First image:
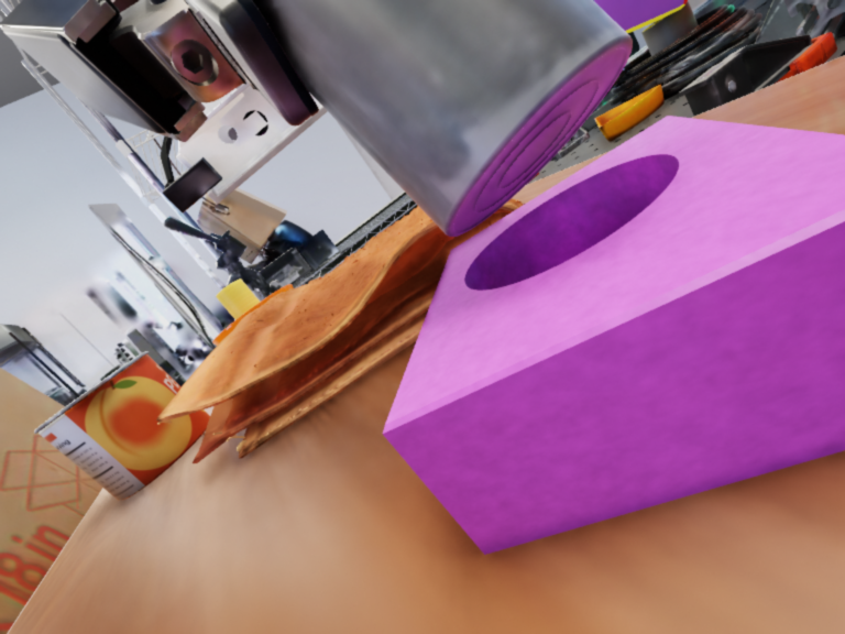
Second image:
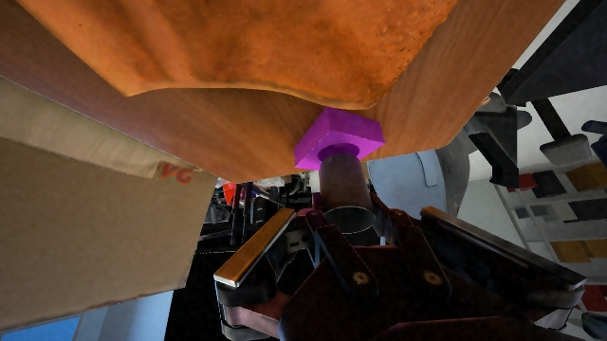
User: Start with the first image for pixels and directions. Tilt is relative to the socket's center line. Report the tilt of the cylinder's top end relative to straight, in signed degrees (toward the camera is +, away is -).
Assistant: -17.5°
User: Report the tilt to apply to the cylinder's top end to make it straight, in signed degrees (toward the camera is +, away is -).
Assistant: +17.5°
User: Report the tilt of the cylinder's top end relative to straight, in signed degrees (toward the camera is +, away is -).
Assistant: -17.5°
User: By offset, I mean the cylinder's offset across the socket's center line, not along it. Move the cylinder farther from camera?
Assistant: Yes
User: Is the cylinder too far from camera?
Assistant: No
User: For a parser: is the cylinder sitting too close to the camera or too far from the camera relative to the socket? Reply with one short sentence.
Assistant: It is too close to the camera.
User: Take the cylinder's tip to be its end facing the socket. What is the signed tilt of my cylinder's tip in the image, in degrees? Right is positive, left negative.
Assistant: 13.6°
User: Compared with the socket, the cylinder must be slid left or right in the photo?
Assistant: Left
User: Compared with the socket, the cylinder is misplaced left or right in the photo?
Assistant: Right
